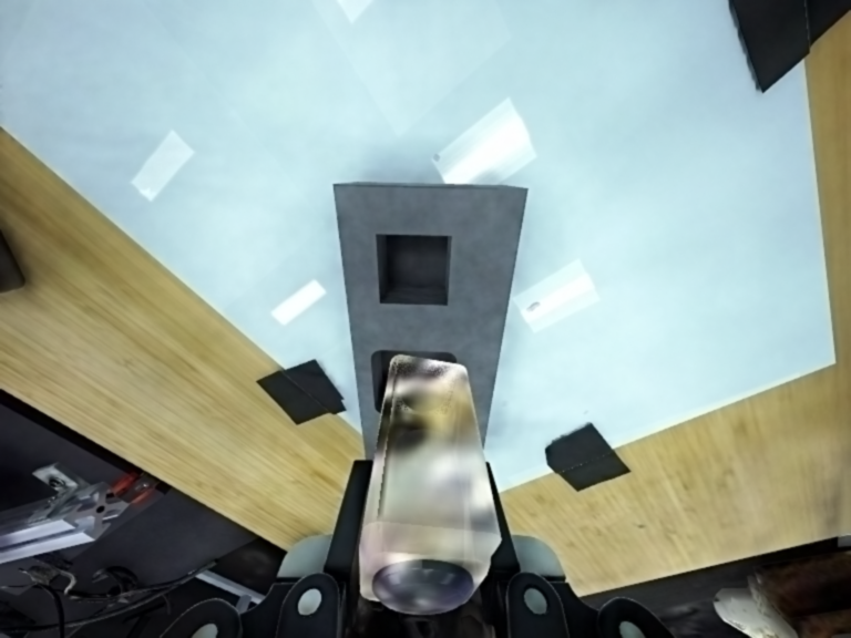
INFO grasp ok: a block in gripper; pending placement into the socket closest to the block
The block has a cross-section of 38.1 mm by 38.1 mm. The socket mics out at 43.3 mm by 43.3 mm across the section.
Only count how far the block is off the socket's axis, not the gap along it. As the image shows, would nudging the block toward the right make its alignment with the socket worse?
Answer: Yes
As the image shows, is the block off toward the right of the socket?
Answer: Yes
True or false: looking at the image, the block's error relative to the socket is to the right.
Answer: True
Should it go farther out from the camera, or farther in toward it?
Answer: Farther out from the camera, 1 mm.
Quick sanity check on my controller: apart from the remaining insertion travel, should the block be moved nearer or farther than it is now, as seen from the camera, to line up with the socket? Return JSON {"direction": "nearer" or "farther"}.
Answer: {"direction": "farther"}
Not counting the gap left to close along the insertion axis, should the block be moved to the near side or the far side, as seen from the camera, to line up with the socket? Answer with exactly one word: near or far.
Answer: far
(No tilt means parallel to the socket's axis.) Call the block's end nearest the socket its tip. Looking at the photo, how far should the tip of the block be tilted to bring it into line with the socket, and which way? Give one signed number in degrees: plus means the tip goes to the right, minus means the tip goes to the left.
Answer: 2°
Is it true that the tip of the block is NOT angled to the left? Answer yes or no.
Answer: no
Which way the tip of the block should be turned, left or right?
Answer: It should be turned to the right.
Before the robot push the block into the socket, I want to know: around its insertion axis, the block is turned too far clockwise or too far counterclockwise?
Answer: Too far clockwise
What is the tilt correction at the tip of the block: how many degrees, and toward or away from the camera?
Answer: 2° away from the camera
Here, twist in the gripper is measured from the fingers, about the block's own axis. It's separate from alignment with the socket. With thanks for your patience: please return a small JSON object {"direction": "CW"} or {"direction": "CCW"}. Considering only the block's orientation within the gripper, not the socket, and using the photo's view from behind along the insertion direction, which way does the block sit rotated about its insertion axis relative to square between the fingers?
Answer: {"direction": "CW"}
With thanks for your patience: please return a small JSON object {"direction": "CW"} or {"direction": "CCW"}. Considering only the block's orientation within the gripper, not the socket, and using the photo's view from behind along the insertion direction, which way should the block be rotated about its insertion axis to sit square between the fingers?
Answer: {"direction": "CCW"}
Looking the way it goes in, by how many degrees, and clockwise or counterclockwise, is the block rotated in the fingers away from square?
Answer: It's rotated 10° clockwise away from square.
